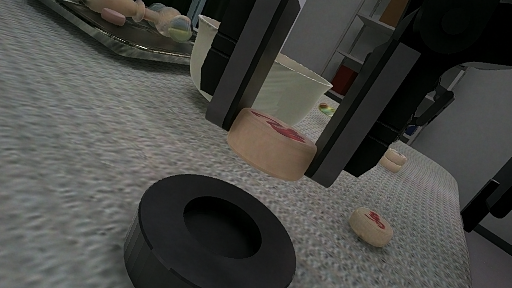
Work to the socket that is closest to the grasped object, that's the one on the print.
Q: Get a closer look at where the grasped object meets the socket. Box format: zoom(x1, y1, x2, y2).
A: zoom(100, 38, 350, 288)
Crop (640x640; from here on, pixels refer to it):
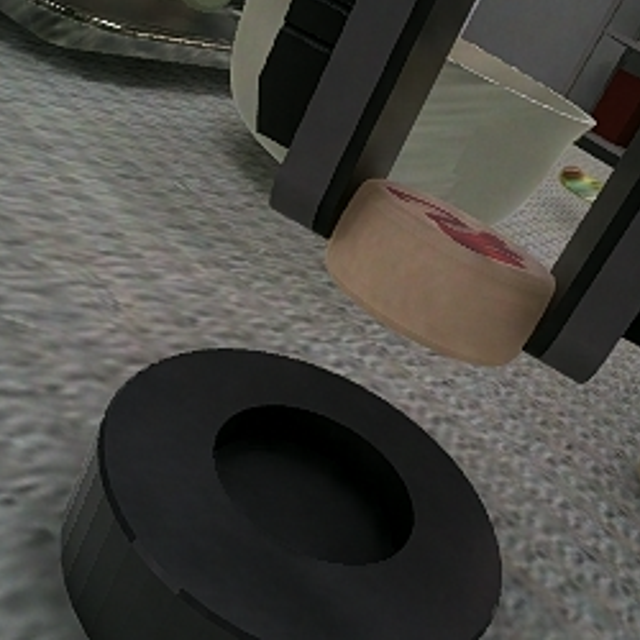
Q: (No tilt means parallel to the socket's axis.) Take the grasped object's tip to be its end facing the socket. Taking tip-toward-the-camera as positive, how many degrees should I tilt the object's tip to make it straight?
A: -6 degrees
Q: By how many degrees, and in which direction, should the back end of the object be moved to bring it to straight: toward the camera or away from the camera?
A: 6°, toward the camera
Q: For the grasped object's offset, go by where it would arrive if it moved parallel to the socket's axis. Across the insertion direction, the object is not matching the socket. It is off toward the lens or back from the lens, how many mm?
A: Toward the lens, 7.0 mm.
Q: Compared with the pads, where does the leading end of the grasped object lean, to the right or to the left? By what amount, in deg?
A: 0 degrees
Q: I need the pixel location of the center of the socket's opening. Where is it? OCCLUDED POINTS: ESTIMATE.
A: (317, 477)
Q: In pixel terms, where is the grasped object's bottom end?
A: (416, 310)
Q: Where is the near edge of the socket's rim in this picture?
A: (280, 543)
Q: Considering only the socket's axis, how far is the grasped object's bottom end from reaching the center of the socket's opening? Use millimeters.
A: 30.7 mm
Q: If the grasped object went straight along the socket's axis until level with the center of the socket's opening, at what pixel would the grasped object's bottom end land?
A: (304, 509)
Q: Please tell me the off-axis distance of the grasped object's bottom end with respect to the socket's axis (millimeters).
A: 7.1
